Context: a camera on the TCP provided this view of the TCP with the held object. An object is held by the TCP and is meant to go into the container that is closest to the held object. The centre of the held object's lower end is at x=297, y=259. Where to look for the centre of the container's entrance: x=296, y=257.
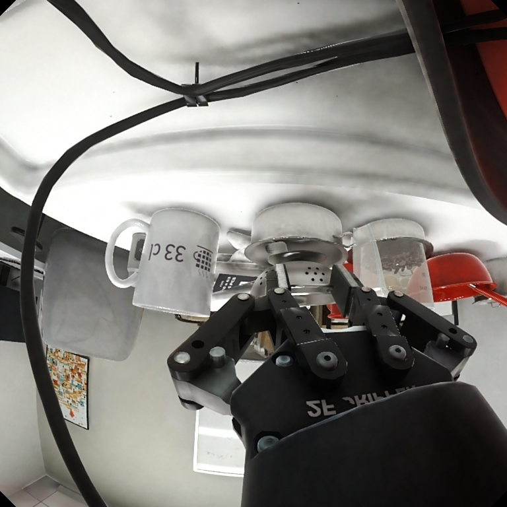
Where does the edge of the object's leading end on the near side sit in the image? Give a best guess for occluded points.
x=297, y=250
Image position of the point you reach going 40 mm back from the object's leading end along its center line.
x=297, y=301
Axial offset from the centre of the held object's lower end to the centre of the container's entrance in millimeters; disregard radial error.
2.0 mm
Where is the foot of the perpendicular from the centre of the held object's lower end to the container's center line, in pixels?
x=296, y=259
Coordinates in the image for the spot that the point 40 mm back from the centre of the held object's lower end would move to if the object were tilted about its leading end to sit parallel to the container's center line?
x=295, y=301
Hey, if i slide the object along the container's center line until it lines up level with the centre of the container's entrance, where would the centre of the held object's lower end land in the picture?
x=297, y=257
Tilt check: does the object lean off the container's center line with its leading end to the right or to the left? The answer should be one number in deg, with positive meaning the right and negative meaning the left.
-3
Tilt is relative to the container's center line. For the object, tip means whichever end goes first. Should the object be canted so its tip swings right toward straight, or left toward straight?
Right
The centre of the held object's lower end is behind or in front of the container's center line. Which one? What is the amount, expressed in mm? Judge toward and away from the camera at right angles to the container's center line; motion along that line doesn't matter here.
Hard to tell from this view: somewhere between 9.0 mm in front and 4.0 mm behind. A closer look or another angle would help.
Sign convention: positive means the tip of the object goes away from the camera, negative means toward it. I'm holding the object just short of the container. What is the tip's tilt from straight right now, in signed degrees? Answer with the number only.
-2
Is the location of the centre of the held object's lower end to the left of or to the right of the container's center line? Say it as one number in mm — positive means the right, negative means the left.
0.8
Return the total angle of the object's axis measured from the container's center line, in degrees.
4°
